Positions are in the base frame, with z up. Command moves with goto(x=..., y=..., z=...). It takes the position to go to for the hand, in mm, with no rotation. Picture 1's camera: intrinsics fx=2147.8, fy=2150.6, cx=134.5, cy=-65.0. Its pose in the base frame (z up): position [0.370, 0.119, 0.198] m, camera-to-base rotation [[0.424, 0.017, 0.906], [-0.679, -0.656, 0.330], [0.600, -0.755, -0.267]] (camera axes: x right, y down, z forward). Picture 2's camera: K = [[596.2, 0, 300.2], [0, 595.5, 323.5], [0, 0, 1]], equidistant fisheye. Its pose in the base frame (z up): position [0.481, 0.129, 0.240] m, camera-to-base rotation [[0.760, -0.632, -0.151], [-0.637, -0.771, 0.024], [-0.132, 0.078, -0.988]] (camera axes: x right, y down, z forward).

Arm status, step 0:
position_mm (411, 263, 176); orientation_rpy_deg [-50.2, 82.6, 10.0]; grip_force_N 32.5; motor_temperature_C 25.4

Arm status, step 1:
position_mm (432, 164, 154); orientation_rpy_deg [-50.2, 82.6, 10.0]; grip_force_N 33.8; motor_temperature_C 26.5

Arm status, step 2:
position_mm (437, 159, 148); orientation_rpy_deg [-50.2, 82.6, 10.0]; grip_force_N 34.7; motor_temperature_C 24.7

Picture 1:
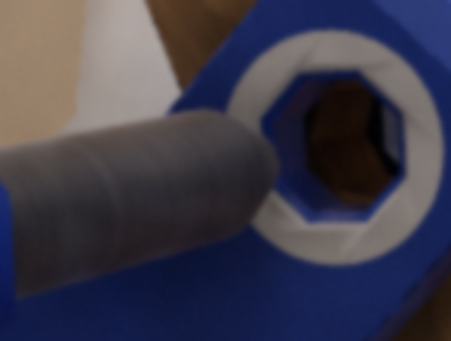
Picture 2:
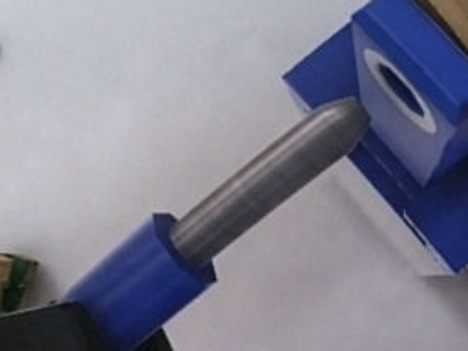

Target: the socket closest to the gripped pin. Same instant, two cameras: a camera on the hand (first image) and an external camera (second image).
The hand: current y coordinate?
159

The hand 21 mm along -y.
goto(x=437, y=138, z=148)

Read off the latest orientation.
[-50.2, 82.6, 10.0]
